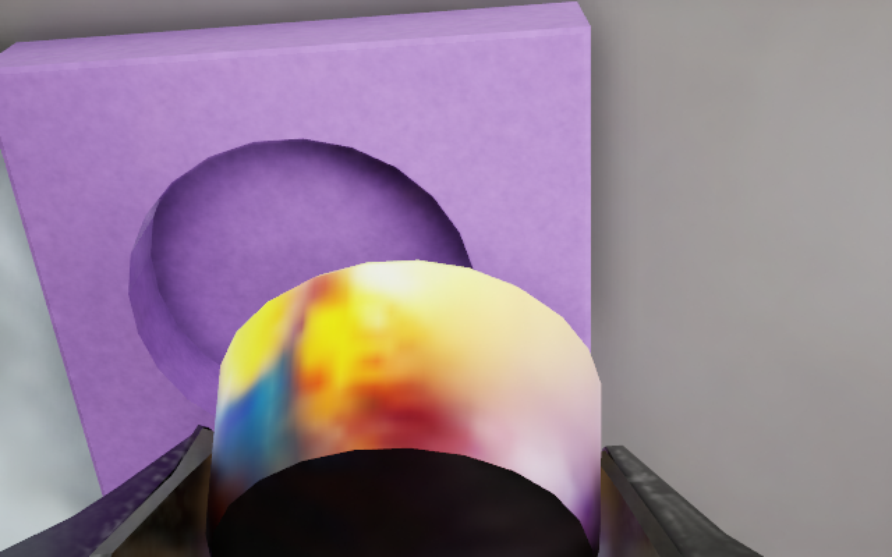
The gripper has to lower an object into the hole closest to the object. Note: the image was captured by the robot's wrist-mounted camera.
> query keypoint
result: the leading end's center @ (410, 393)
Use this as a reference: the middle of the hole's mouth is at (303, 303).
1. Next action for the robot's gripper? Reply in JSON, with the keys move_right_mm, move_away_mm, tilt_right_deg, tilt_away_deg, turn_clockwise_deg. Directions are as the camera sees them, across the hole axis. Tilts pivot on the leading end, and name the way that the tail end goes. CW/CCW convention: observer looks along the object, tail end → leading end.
{"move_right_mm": -18.7, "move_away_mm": 0.3, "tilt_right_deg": -1, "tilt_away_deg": -13, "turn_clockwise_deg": 0}
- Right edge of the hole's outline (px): (474, 327)
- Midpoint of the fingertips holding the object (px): (408, 432)
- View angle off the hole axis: 30°
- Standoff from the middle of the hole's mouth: 22.7 mm
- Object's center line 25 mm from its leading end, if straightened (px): (405, 505)
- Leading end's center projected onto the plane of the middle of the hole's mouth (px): (414, 317)
